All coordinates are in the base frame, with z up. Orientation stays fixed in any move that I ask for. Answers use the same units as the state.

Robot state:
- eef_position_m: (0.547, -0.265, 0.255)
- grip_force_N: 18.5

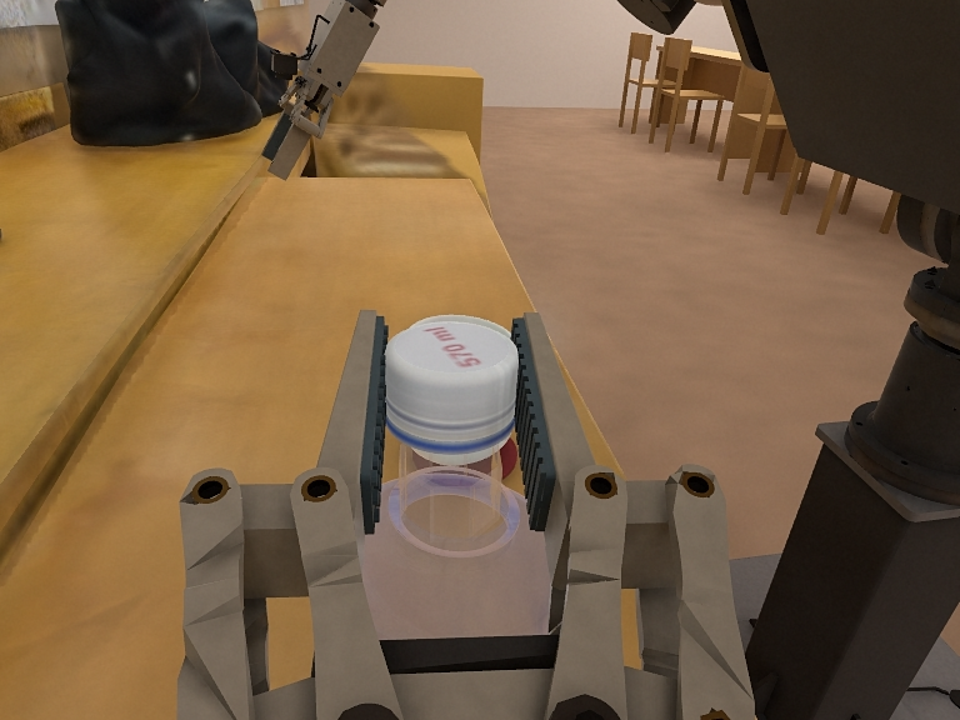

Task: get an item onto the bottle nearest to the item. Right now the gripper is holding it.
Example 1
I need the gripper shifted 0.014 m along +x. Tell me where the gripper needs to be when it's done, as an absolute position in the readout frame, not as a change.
(0.561, -0.265, 0.255)
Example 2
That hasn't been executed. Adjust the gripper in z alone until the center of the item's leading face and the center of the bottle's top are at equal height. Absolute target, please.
(0.547, -0.265, 0.246)
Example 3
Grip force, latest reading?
18.5 N
